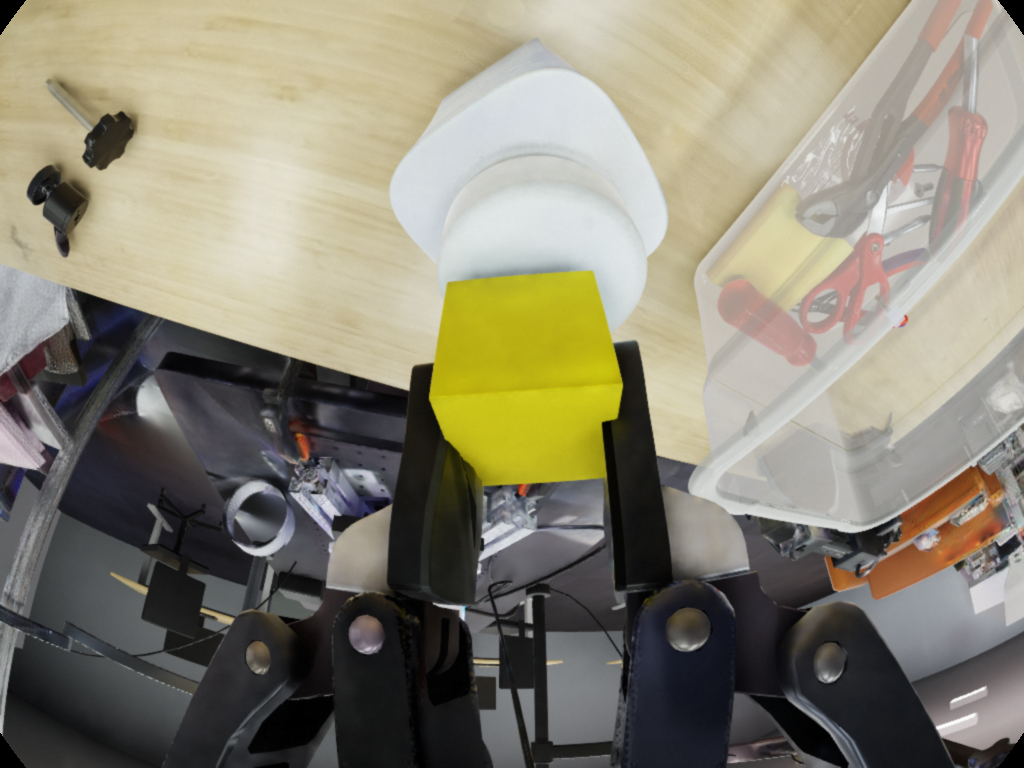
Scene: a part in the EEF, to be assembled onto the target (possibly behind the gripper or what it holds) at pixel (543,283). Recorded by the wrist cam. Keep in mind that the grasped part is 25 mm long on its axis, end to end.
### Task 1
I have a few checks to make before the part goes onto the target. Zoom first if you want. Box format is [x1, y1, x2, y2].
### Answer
[350, 50, 760, 460]
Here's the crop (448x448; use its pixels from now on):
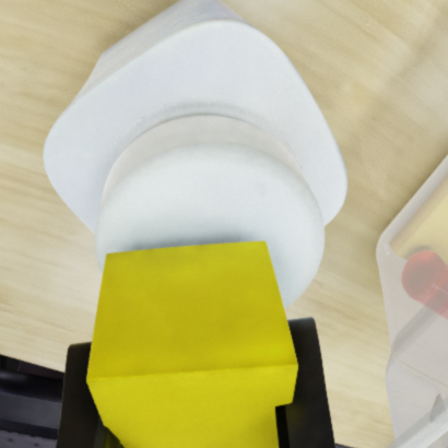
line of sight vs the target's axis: 36°
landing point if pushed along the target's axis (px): [190, 289]
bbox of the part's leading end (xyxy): [105, 239, 266, 358]
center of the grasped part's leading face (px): [191, 304]
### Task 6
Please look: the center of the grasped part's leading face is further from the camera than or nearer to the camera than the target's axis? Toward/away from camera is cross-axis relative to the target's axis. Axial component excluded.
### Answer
further
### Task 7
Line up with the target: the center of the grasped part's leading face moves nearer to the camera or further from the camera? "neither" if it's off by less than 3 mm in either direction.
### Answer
nearer
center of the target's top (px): [211, 255]
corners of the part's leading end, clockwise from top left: [105, 252], [266, 239], [261, 349], [131, 358]
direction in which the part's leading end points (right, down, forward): [-0.01, -0.76, 0.65]
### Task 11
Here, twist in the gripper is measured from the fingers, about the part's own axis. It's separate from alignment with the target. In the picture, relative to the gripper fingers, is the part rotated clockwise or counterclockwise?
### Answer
It's rotated clockwise.
